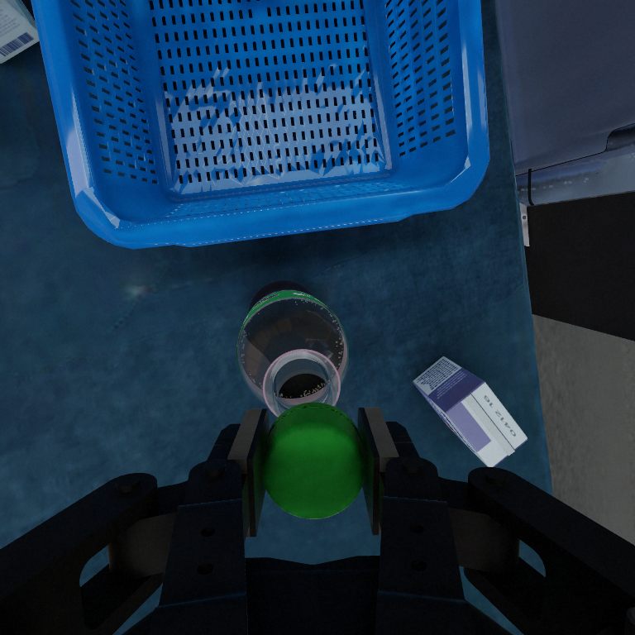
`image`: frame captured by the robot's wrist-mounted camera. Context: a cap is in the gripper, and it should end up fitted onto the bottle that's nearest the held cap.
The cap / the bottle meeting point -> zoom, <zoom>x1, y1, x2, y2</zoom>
<zoom>200, 280, 410, 490</zoom>
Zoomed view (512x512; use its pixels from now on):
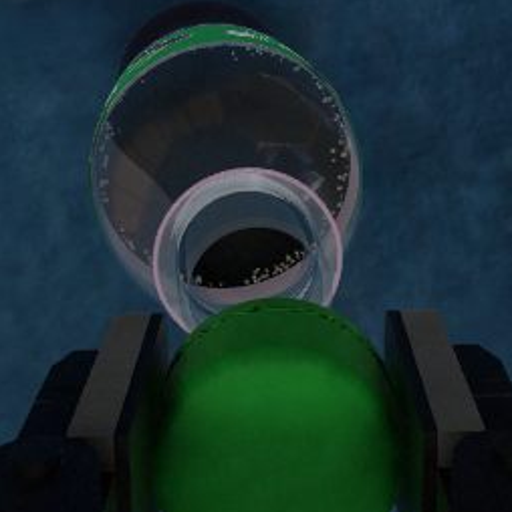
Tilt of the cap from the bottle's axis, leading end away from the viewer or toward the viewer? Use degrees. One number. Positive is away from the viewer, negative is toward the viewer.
1.3
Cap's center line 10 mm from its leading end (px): (276, 444)
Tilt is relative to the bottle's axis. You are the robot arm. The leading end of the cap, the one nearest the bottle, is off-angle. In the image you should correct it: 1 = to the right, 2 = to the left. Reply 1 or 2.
2
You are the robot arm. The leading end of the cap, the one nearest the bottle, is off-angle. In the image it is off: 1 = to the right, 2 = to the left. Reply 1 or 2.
1
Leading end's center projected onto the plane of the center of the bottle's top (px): (255, 317)
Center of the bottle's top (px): (256, 293)
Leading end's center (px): (277, 408)
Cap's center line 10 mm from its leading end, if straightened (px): (285, 444)
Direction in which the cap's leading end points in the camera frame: [-0.01, -0.16, 0.99]
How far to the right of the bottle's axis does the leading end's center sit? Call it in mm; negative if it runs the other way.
-0.9
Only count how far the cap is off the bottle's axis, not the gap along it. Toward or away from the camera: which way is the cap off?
Away from the camera
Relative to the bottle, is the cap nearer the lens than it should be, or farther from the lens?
Farther
